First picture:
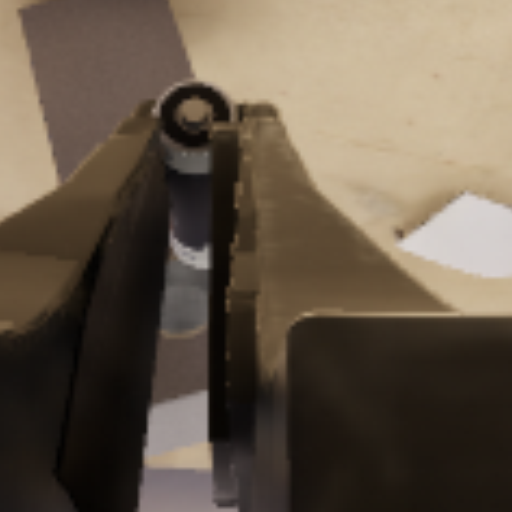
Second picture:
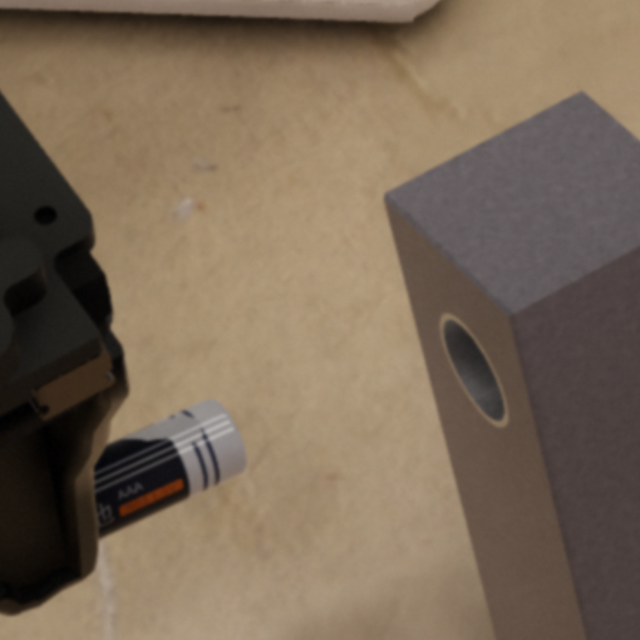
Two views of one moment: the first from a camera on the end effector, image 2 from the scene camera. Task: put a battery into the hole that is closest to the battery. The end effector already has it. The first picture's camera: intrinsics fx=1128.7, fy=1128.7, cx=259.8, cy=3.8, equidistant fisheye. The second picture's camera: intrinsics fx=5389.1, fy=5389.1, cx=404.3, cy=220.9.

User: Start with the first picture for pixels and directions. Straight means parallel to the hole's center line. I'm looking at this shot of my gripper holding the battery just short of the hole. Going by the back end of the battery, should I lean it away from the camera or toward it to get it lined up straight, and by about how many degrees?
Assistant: Away from the camera, 5.3°

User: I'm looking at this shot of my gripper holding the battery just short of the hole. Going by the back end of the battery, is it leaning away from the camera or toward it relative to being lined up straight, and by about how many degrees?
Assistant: Toward the camera, 5.3°

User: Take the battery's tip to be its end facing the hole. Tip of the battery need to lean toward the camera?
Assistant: Yes

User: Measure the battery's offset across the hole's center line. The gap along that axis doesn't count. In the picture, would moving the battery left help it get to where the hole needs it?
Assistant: Yes

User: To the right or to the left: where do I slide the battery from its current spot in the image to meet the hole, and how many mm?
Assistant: To the left, 5.6 mm

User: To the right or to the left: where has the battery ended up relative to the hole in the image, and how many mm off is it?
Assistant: To the right, 5.6 mm

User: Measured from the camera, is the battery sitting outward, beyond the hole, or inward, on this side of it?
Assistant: Inward

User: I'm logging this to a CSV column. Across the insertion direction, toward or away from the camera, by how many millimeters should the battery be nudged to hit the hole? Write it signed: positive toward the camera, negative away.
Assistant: -4.9

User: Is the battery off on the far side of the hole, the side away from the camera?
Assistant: No
